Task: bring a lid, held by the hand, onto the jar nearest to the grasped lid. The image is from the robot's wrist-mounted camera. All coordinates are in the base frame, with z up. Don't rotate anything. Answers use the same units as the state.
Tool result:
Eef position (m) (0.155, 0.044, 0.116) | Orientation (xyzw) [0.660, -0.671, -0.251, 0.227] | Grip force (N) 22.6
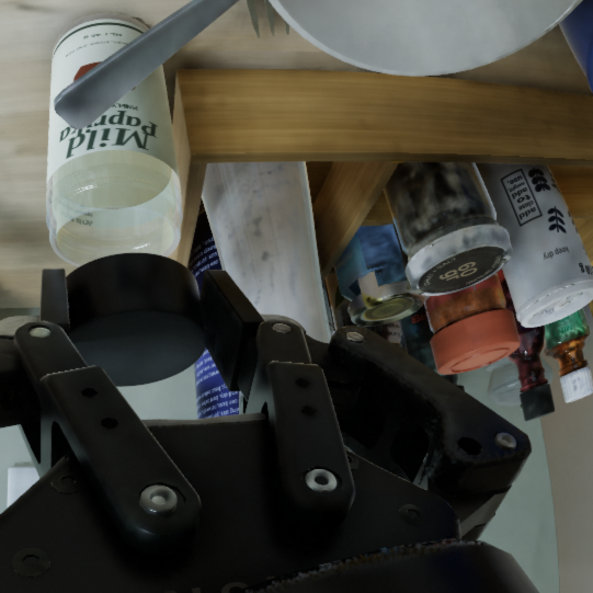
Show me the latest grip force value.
22.6 N
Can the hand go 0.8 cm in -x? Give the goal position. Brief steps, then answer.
Now at (0.155, 0.044, 0.116)
Move by (-0.008, 0.000, 0.000)
x: 0.155 - 0.008 = 0.147
y: 0.044 + 0.000 = 0.044
z: 0.116 + 0.000 = 0.116
Answer: (0.147, 0.044, 0.116)
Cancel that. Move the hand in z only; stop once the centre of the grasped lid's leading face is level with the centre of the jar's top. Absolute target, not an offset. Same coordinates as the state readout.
(0.155, 0.044, 0.100)
